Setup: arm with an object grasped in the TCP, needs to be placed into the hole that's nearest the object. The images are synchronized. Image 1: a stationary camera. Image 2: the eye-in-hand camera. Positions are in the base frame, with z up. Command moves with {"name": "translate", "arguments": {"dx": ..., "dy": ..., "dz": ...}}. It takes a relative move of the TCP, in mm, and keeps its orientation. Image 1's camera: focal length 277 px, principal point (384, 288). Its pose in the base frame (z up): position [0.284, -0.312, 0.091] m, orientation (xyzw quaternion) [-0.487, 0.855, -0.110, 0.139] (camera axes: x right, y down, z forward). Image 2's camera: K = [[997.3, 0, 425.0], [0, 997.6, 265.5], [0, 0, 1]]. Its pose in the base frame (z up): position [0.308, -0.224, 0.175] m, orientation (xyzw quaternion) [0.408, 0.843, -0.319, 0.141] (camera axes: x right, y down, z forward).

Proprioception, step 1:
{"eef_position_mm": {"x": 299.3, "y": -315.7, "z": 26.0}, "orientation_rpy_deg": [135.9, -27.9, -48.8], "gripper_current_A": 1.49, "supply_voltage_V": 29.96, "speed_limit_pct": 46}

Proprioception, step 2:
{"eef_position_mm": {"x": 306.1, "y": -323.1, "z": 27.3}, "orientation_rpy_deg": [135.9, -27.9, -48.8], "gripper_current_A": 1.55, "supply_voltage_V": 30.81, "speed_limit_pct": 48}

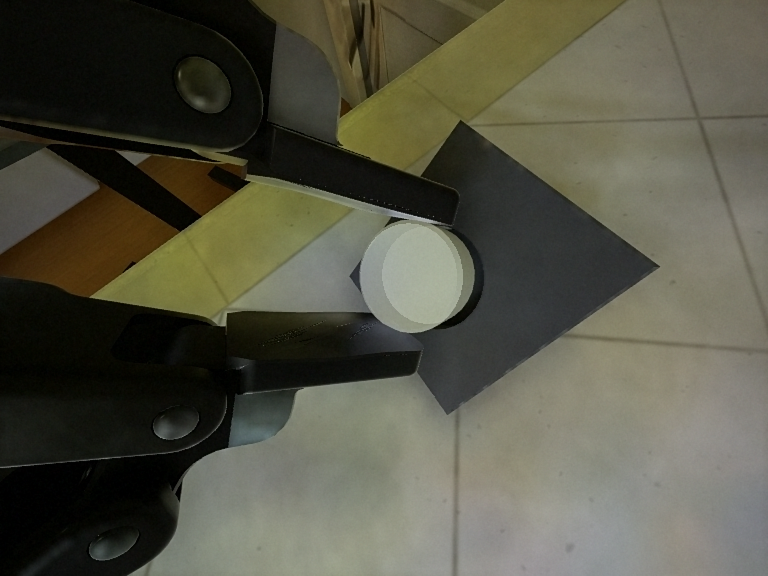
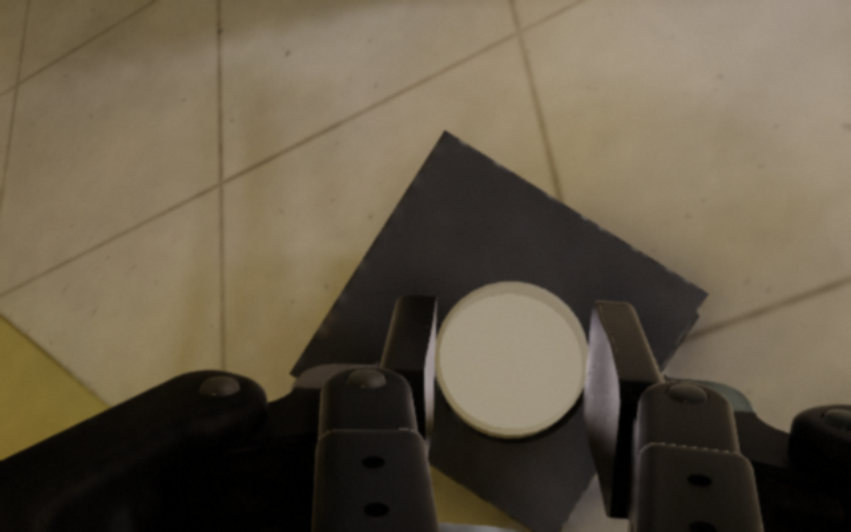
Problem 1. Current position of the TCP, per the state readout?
{"x": 306.1, "y": -323.1, "z": 27.3}
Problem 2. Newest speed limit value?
48%
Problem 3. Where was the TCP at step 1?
{"x": 299.3, "y": -315.7, "z": 26.0}
